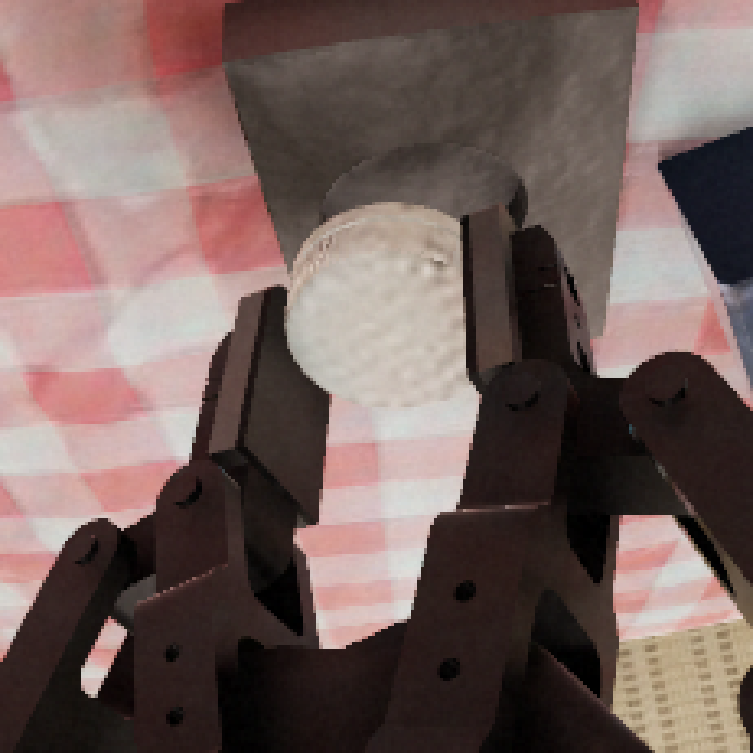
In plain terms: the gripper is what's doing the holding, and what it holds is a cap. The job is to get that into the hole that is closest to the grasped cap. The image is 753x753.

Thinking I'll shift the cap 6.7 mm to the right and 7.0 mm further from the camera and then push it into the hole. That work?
Not yet. Tilt the cap's rear end 6.4° to the right and 14.9° further from the camera, pivoting on its leading end. Then make that move, and guide it straight in.
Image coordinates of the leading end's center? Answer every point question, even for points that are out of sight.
(395, 286)
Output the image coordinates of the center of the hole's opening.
(423, 216)
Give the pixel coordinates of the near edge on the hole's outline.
(415, 144)
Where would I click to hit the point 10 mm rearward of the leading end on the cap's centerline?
(393, 325)
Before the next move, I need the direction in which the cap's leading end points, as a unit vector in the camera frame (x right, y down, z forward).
[0.01, -0.66, 0.76]
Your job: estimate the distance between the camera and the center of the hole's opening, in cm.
19.2 cm
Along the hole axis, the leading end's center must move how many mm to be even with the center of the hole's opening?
20.1 mm
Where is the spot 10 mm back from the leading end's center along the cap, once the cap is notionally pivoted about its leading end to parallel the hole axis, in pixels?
(401, 335)
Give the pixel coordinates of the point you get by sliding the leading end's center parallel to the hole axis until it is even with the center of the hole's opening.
(384, 197)
